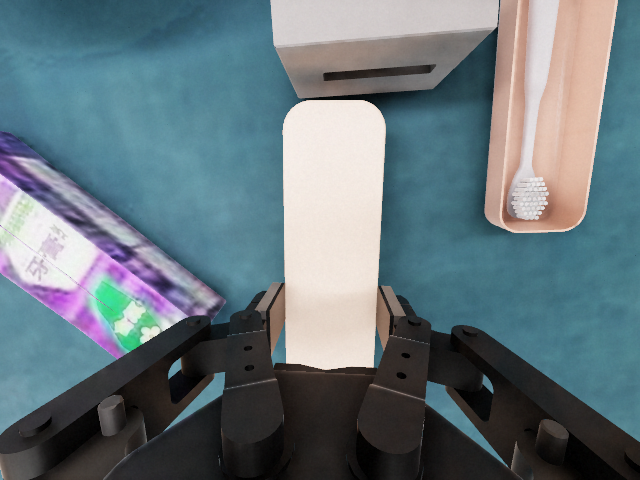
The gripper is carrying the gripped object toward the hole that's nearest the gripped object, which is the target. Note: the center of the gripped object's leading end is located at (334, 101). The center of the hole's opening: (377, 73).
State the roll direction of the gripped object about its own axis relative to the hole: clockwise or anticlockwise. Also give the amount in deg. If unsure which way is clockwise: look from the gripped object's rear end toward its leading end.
0°

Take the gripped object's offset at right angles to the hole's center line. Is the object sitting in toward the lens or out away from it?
in

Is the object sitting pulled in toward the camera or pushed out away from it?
Pulled in toward the camera, 8 mm.

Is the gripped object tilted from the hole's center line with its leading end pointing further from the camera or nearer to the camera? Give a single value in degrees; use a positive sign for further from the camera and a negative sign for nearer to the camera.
1

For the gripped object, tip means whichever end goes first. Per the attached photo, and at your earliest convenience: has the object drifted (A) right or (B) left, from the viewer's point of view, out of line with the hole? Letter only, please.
B

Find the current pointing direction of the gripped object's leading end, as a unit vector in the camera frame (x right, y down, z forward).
[0.01, -0.98, -0.19]

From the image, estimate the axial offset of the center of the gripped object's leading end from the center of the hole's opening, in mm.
13

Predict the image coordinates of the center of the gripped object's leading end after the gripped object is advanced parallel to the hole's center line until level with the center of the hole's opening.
(333, 71)

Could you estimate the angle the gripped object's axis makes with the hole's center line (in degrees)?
3
